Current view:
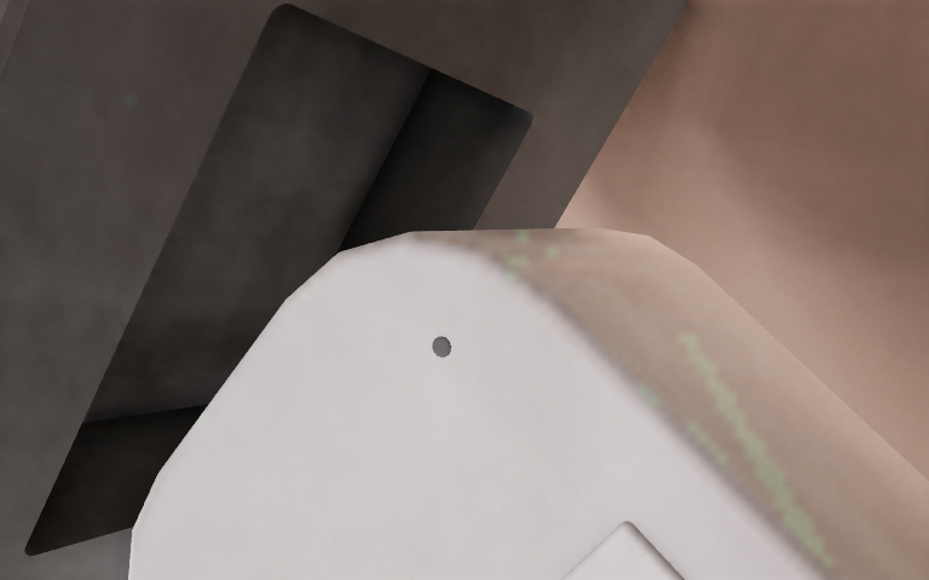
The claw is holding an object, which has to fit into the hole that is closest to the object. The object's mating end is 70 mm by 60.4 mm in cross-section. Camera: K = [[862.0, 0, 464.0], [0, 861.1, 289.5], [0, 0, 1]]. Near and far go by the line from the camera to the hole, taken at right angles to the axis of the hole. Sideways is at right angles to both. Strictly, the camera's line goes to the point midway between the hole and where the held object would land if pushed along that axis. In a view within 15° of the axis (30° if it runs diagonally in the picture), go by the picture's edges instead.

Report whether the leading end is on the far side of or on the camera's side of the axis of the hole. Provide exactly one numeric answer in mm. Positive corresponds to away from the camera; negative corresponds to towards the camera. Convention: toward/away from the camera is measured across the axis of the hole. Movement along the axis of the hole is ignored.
3

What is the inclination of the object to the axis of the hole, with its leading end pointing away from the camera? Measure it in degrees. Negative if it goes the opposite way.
-8.4

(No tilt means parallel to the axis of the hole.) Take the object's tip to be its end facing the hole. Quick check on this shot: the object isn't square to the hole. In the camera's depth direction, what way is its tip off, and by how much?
Toward the camera, 8.4°

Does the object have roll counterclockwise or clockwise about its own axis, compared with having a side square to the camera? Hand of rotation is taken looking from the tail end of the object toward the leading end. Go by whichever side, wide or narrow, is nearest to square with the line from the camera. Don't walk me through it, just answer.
Counterclockwise

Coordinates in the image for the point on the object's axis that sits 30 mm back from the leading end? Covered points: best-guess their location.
(512, 520)

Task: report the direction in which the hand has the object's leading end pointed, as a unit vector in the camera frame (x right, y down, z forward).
[-0.66, -0.69, 0.28]

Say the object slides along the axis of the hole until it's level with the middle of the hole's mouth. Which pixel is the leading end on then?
(320, 316)

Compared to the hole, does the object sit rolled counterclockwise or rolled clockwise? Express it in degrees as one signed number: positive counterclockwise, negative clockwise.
2.5

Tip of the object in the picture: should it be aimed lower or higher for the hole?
lower

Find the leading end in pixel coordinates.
(365, 353)
